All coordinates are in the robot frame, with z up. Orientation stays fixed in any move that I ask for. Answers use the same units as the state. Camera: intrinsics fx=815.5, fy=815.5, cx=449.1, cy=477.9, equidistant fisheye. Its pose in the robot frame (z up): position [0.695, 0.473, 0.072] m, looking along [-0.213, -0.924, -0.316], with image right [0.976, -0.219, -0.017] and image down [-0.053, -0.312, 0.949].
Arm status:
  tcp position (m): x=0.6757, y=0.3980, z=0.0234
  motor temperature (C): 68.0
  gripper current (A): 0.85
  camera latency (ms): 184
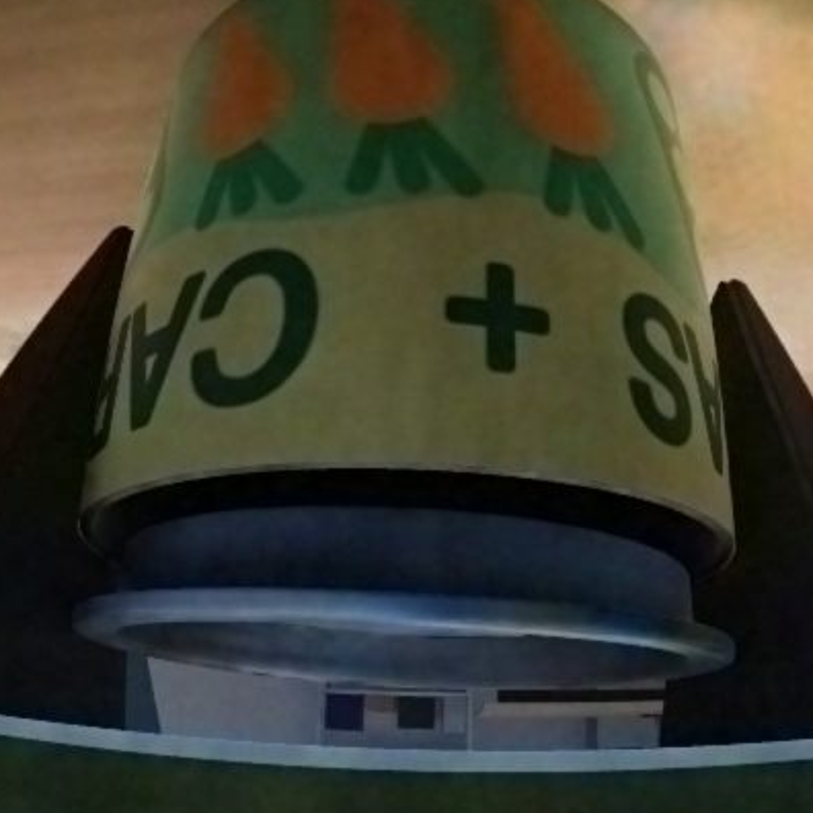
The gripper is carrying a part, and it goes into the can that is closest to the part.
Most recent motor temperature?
68.0 C
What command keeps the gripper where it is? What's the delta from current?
x=0.0000, y=0.0000, z=0.0000
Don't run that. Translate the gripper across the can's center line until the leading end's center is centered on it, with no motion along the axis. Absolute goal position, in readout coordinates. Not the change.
x=0.6768, y=0.4021, z=0.0234
